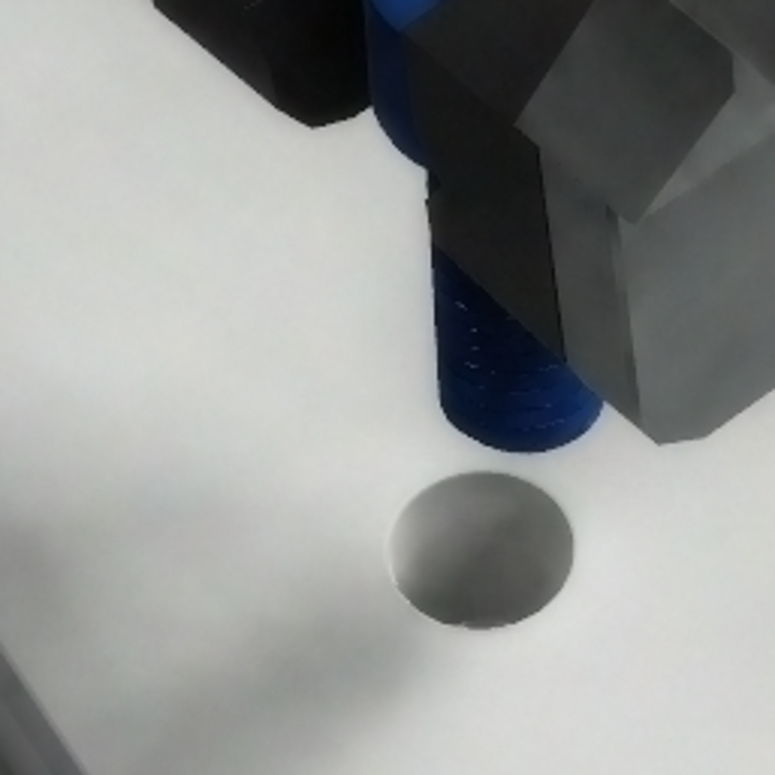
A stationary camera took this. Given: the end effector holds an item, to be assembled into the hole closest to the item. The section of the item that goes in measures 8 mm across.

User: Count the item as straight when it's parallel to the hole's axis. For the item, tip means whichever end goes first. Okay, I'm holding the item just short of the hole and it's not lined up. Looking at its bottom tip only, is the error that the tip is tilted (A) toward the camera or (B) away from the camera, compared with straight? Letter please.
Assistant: A

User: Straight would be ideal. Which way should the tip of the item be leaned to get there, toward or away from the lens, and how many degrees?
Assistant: Away from the lens, 8.9°

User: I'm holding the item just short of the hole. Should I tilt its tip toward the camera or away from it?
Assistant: Away from the camera.

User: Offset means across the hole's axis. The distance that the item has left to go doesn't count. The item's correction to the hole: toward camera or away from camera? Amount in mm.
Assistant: Toward camera, 1.9 mm.

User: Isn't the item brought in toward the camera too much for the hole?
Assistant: No

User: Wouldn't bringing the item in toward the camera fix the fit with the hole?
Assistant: Yes

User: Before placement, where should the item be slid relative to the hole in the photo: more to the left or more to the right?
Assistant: It should be slid more to the left.

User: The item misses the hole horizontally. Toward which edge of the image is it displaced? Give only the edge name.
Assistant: right

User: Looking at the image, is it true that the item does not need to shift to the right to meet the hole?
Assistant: Yes
